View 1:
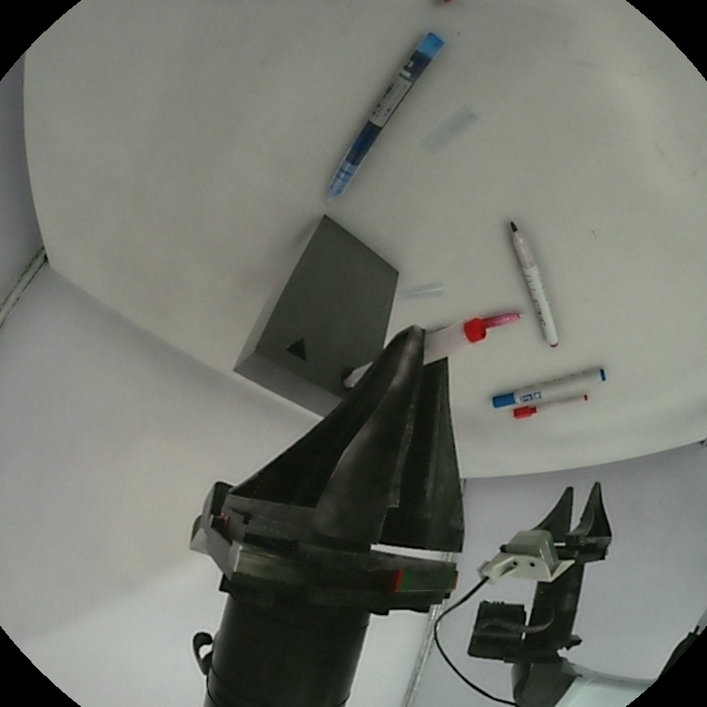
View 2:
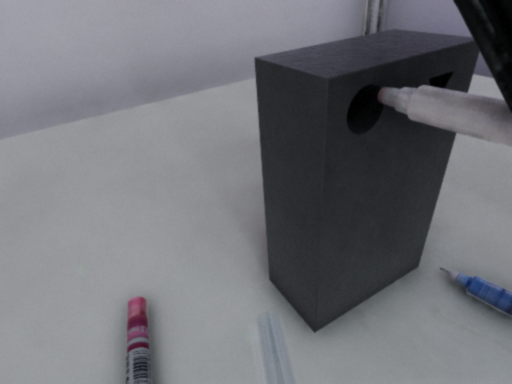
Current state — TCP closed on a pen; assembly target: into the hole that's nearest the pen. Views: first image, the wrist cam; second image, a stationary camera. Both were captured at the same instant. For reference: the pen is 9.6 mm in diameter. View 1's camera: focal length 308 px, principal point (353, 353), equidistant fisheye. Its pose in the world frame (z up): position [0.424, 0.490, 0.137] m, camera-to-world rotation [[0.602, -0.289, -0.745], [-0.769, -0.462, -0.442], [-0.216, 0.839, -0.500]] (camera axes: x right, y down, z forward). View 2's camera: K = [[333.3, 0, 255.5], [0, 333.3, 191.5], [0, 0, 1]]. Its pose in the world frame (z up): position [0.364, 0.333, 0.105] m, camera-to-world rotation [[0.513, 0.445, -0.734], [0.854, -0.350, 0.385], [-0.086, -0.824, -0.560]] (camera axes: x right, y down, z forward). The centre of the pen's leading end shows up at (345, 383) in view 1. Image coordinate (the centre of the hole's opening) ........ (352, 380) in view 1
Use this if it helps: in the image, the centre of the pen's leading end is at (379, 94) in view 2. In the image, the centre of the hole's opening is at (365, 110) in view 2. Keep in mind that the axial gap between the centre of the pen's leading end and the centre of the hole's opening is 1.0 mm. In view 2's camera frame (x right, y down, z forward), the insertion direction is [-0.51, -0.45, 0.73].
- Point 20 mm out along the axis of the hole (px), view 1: (376, 371)
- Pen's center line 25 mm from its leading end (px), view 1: (374, 372)
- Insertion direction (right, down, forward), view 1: [-0.60, 0.29, 0.74]
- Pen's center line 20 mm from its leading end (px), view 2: (444, 109)
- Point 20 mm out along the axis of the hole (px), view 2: (423, 130)
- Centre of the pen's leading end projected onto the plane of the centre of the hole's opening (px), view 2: (377, 93)
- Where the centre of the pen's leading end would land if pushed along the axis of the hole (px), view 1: (344, 384)
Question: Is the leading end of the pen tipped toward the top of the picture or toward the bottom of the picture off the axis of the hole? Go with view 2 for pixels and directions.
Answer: Down
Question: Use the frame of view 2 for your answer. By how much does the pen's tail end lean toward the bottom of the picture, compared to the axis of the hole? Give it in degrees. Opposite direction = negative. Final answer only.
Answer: -3
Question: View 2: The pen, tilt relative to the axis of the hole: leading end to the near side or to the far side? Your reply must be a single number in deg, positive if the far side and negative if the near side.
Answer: -2
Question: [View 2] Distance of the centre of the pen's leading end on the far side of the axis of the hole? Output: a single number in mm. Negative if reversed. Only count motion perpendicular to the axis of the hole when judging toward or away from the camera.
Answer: 2
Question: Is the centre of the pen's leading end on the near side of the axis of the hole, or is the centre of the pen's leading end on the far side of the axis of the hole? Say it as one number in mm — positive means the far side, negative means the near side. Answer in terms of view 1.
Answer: -6
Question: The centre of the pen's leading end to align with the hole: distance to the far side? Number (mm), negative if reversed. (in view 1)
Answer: 6
